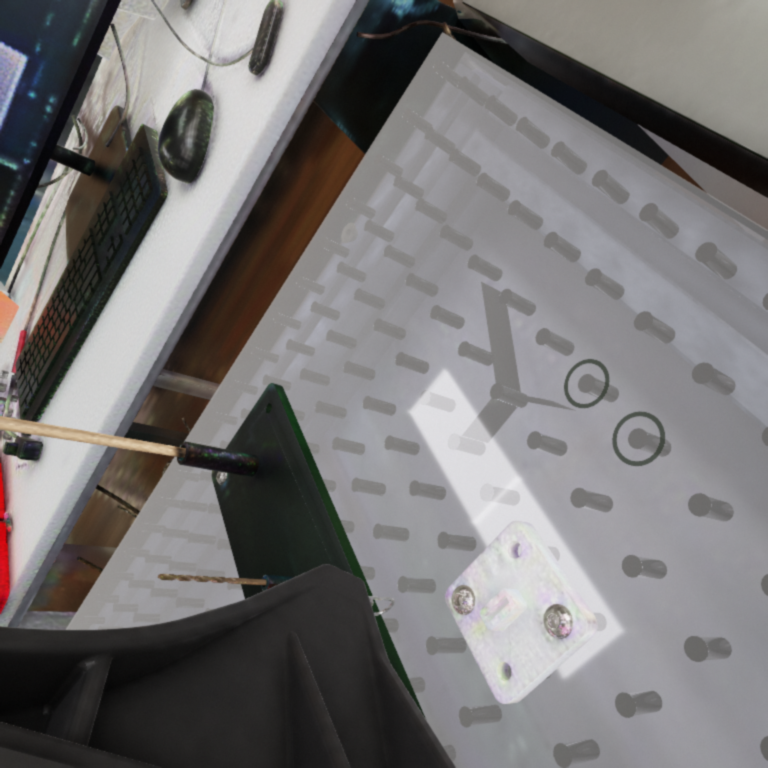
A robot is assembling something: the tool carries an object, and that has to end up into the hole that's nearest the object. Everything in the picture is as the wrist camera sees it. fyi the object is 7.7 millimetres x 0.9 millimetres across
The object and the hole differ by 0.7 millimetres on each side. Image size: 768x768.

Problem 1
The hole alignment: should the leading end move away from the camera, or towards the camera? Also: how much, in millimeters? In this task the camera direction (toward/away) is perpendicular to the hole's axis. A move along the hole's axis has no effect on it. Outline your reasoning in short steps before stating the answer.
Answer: Leading end at (391, 607), hole at (496, 609)
Gap along the axis ≈ 37.3 mm
Pushed straight in, it lands at (481, 610)
Its miss has a component of 14.7 px away from the camera
Scale that way ≈ 2.63 px/mm
Offset = 14.7 / 2.63 = 5.6 mm
Answer: Towards, 5.6 mm
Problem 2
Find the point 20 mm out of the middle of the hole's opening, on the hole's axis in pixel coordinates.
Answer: (450, 607)
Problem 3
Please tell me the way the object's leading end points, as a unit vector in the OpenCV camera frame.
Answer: [0.68, 0.26, 0.68]
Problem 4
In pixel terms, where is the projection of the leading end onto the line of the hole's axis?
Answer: (405, 606)
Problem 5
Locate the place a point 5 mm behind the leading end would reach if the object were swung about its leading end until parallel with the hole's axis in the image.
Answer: (377, 606)
